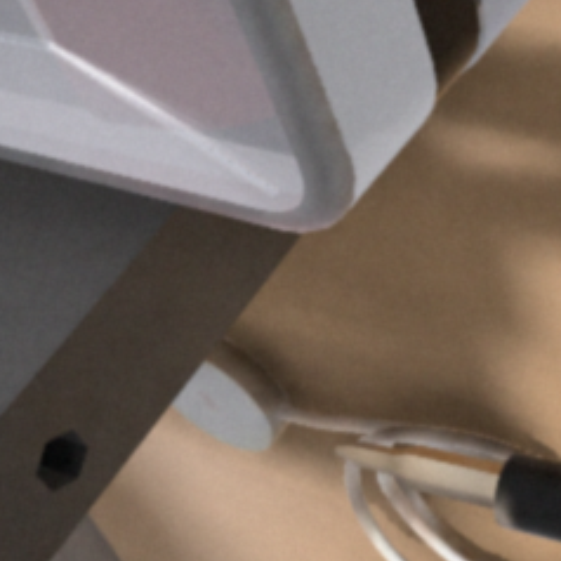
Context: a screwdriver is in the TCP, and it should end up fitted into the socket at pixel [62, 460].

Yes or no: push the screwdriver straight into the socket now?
No. Tilt the screwdriver's tail end 3 degrees toward the bottom of the picture and 6 degrees to the near side, pivoting on its leading end. Shift the screwdriver 9.4 mm toward the bottom of the picture. Then slide it straight in.
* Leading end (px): [337, 448]
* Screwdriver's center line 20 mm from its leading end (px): [526, 493]
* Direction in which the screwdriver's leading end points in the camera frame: [-0.92, -0.17, 0.36]
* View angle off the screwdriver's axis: 60 degrees
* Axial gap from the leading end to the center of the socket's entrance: 33.6 mm
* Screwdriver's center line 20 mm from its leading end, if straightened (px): [512, 500]
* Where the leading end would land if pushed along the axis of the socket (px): [92, 375]
